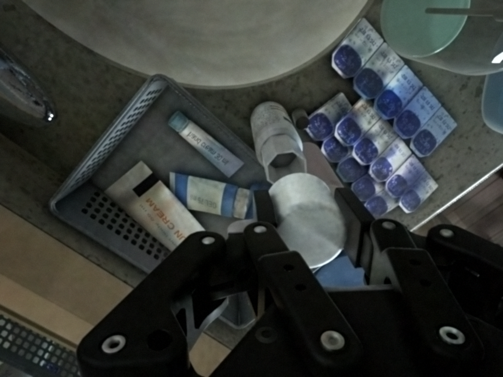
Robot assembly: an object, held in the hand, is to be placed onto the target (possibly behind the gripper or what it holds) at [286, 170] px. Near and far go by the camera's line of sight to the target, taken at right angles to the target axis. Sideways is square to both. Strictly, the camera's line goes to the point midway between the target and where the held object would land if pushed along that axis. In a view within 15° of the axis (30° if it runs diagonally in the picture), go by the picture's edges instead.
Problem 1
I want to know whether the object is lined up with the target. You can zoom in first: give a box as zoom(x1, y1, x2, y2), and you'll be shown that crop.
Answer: zoom(210, 90, 400, 280)
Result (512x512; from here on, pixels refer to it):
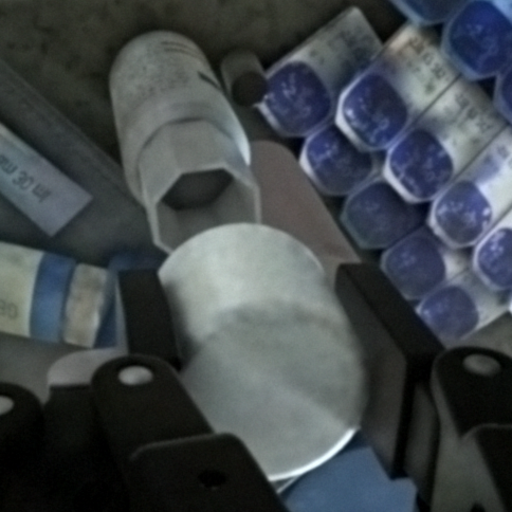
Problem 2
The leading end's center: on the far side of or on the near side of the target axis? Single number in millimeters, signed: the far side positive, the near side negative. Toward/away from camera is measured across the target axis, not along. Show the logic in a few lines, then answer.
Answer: Leading end at (236, 304), target at (206, 216)
Gap along the axis ≈ 57.2 mm
Pushed straight on, it lands at (194, 189)
Its miss has a component of 29.1 px to the near side
Scale that way ≈ 3.73 px/mm
Offset = 29.1 / 3.73 = 7.8 mm
So: -7.8
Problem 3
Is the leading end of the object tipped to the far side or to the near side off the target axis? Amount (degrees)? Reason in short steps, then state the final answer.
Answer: Leading end at (236, 304)
30 mm back along its center line: (265, 384)
If it were straight, that would be at (269, 395)
The difference has a component of 11.3 px to the near side
At about 5.06 px/mm, that's 11.3 / 5.06 = 2.2 mm
Its rear end leans asin(2.2 / 30) = 4° that way, so its leading end points to the far side
So: 4 degrees to the far side
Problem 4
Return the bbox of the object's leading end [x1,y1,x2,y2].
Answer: [147, 221, 325, 382]
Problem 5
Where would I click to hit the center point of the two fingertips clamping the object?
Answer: (241, 313)
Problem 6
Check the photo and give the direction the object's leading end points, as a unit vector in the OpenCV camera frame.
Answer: [-0.04, -0.39, 0.92]
